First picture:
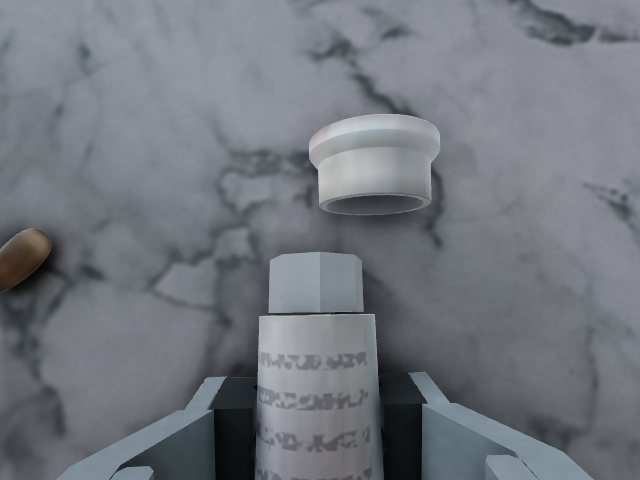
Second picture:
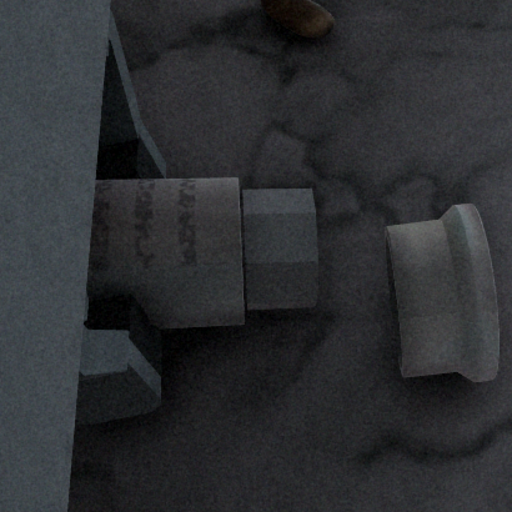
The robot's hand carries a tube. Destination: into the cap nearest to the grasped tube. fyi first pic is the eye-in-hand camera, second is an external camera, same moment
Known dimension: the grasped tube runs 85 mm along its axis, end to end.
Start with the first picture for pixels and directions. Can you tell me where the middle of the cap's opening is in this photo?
(373, 206)
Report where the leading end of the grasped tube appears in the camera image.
(316, 260)
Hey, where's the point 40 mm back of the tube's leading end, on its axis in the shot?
(318, 429)
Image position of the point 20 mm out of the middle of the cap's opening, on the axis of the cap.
(375, 282)
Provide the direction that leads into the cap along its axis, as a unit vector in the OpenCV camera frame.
[-0.01, -1.00, 0.09]
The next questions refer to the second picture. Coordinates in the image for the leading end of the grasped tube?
(313, 248)
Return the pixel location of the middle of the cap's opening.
(393, 302)
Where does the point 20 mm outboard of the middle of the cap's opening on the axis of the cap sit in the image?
(287, 314)
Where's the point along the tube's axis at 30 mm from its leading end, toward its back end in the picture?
(155, 254)
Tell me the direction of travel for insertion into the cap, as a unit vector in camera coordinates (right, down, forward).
[0.99, -0.11, 0.11]
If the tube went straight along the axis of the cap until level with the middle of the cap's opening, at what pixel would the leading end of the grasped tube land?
(384, 240)
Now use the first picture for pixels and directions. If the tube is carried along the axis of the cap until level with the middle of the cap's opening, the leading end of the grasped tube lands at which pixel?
(315, 207)
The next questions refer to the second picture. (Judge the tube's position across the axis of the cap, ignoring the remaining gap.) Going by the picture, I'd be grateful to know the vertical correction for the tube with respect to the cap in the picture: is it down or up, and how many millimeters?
Down, 12.1 mm
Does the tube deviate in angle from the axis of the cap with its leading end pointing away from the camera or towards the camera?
Away
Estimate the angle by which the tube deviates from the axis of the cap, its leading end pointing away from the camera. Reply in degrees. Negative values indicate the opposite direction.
7
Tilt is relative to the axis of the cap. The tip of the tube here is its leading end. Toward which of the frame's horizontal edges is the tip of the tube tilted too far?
Toward the bottom edge
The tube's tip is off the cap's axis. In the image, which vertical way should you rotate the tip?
Up
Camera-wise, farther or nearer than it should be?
Farther
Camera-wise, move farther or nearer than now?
Nearer
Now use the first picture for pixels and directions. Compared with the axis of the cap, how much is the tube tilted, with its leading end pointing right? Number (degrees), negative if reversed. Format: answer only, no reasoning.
-1
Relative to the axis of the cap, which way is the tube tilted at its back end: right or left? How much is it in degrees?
Right, 1°
